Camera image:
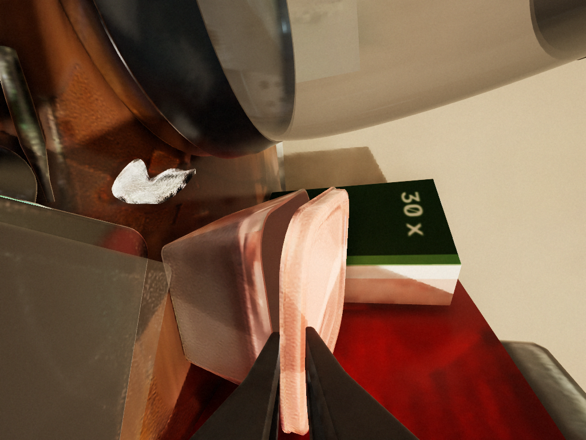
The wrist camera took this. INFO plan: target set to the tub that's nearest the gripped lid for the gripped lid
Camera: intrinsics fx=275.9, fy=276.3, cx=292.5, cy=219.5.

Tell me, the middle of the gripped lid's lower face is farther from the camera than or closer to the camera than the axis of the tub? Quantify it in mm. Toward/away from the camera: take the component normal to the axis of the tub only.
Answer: Hard to tell from this view: probably between 7 mm closer and 3 mm farther. A closer look or another angle would help.

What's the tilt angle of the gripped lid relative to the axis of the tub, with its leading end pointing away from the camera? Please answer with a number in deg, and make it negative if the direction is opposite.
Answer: 1

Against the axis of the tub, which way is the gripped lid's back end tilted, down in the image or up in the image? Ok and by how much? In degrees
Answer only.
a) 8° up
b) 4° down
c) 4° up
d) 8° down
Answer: d

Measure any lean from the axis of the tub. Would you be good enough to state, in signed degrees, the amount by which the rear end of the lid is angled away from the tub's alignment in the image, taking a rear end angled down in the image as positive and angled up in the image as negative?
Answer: +8°

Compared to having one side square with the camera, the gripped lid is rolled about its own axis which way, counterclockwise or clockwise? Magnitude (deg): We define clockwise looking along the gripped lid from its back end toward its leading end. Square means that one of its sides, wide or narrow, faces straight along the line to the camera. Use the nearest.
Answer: 29° counterclockwise

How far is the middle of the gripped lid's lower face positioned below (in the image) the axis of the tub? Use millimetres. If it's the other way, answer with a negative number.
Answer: 5

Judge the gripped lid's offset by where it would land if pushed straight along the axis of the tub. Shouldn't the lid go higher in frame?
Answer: Yes
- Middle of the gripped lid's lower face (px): (316, 288)
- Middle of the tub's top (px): (299, 279)
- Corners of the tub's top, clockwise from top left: (253, 219), (308, 184), (321, 307), (285, 430)
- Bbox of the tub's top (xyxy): [253, 184, 321, 430]
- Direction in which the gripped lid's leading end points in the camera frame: [-0.94, -0.09, 0.32]
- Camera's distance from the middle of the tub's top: 16.4 cm
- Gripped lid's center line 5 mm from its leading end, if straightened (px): (324, 288)
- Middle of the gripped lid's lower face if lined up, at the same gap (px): (316, 279)
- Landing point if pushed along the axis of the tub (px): (298, 288)
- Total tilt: 8°
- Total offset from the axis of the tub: 5 mm
